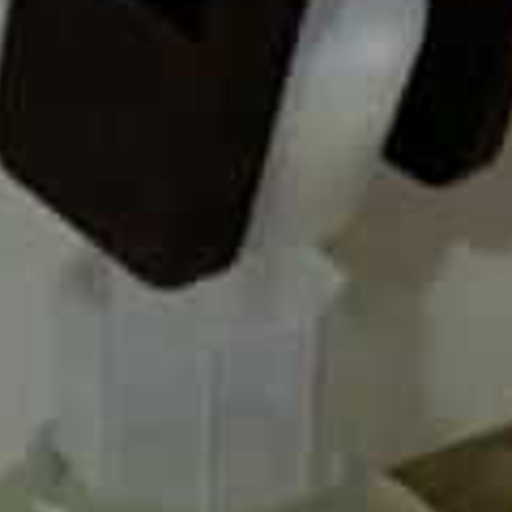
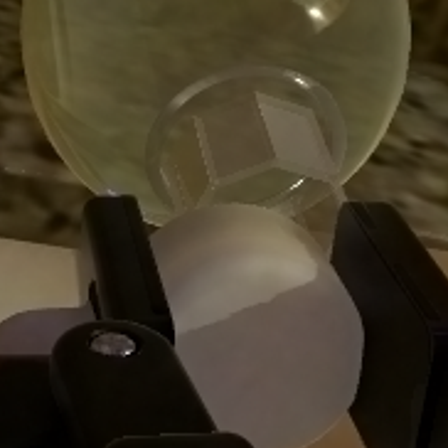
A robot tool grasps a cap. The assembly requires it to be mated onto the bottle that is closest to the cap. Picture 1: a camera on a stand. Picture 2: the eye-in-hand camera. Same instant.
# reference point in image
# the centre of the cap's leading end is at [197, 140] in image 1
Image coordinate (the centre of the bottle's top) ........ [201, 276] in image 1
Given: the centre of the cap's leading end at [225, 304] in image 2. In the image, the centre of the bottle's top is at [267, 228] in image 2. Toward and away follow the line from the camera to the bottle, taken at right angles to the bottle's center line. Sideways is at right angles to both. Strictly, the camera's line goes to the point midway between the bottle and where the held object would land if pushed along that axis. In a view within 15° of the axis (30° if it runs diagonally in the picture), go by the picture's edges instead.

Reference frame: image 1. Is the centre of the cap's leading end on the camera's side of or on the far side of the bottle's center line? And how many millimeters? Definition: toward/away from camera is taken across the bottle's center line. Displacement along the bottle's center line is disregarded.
9 mm to the far side
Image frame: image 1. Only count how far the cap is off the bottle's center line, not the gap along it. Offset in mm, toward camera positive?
-9 mm
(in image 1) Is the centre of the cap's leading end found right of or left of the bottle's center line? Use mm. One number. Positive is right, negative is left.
0
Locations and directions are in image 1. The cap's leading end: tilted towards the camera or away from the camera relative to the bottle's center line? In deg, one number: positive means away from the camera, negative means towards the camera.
12
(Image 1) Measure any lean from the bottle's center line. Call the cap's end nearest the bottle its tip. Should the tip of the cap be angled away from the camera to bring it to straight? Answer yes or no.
no
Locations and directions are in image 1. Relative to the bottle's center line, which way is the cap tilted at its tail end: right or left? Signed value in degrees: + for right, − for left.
15
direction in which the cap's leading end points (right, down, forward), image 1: [-0.36, 0.71, 0.61]
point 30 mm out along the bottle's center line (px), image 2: [317, 390]
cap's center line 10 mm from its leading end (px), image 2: [238, 335]
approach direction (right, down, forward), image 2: [0.03, -0.63, 0.77]
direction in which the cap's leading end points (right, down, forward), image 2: [0.07, -0.35, 0.93]
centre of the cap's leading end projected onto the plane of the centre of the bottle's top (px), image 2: [216, 266]
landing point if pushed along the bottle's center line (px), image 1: [196, 227]
